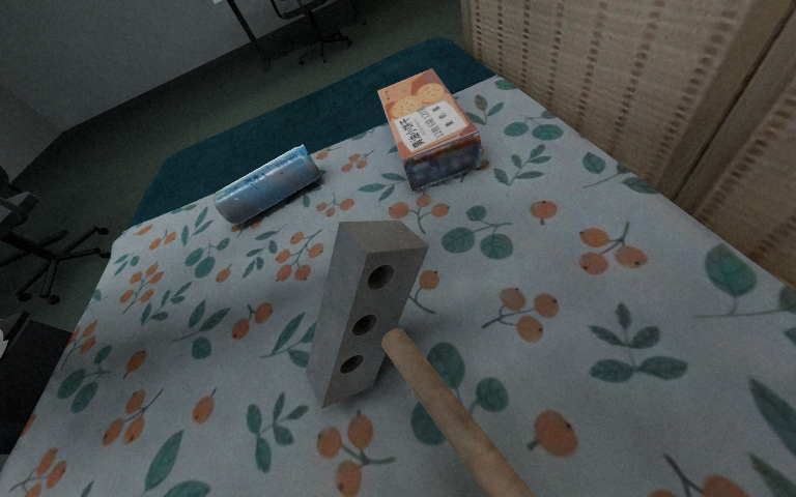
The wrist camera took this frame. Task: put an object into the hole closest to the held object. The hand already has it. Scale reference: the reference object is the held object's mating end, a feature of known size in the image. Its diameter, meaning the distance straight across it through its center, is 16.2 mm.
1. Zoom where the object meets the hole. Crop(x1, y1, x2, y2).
crop(310, 270, 440, 400)
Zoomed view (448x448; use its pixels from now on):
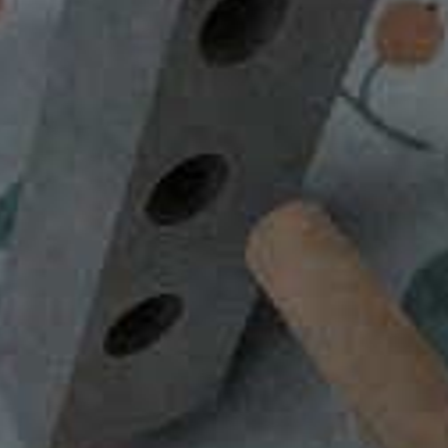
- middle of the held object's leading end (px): [274, 222]
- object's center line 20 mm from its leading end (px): [338, 309]
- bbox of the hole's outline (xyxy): [145, 153, 230, 225]
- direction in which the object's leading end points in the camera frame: [-0.56, -0.53, 0.64]
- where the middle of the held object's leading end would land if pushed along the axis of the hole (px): [232, 165]
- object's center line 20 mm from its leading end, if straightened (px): [338, 310]
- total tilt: 1 deg
